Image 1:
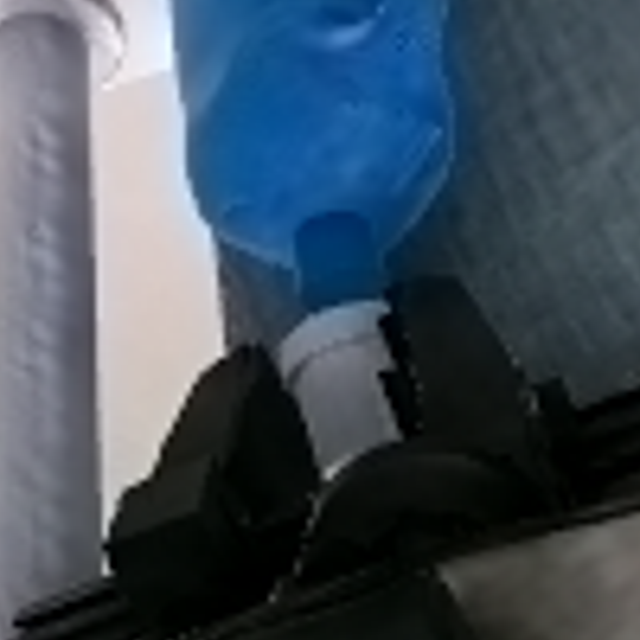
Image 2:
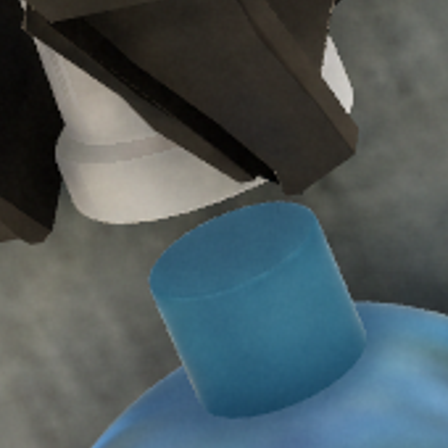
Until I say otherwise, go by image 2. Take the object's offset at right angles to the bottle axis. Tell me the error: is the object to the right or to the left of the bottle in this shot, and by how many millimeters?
To the right, 2.0 millimeters

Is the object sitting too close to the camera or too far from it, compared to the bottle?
Too far

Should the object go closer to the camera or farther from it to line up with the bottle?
Closer

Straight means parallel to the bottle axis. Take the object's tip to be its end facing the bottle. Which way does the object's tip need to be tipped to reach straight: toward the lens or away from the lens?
Away from the lens, by 4°.

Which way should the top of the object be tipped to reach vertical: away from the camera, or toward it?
toward
